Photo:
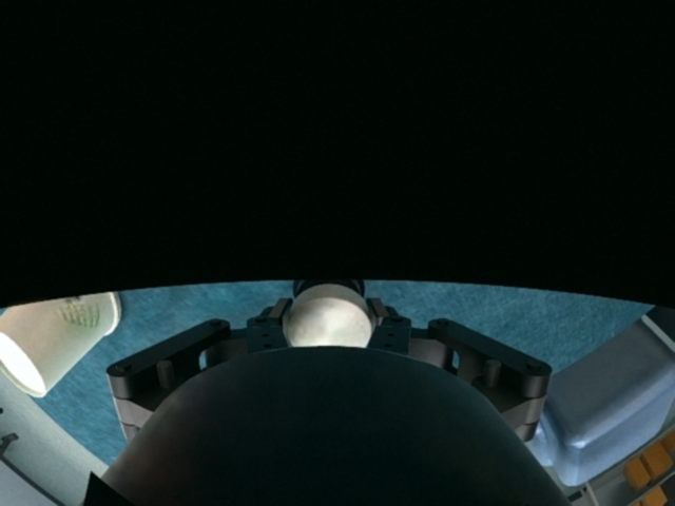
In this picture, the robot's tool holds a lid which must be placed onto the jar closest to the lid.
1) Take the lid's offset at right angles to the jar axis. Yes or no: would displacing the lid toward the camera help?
Yes
